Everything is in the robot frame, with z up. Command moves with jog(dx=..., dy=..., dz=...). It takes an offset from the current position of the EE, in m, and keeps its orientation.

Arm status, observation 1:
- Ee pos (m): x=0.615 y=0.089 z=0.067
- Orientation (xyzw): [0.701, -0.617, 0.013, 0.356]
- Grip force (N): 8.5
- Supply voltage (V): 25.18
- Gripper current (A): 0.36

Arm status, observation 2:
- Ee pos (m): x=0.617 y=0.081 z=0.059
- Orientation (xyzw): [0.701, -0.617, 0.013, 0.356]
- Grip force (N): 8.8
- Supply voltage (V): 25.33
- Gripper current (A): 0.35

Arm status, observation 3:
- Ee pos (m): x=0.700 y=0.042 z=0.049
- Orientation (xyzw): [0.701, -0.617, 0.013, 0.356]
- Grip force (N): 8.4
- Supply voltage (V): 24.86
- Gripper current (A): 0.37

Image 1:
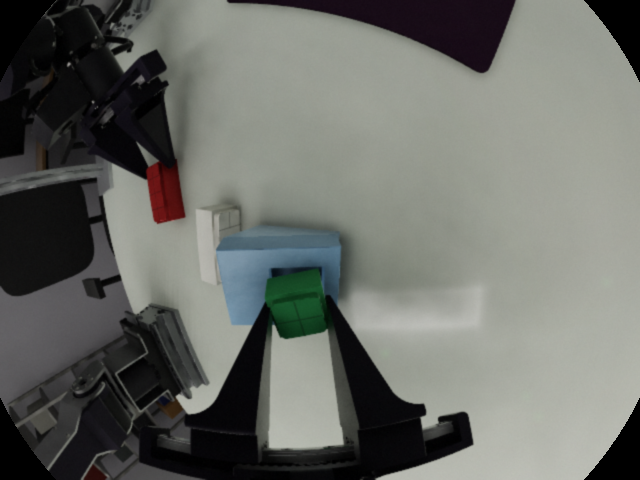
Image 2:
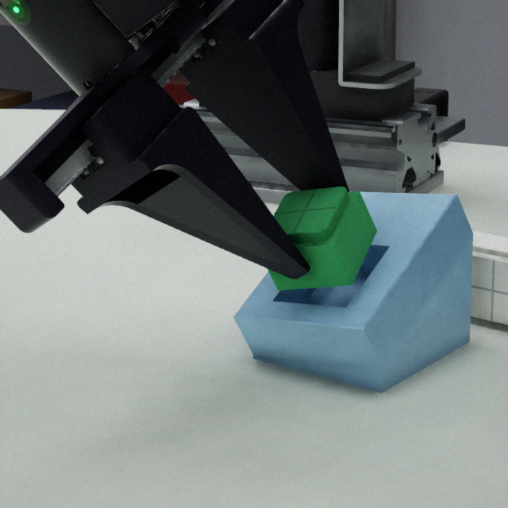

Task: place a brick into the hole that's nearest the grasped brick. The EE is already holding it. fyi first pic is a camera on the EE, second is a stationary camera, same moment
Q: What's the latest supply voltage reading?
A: 24.86 V
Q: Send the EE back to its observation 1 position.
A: jog(dx=-0.085, dy=0.047, dz=0.018)
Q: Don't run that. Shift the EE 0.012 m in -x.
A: jog(dx=-0.012, dy=0.000, dz=0.000)
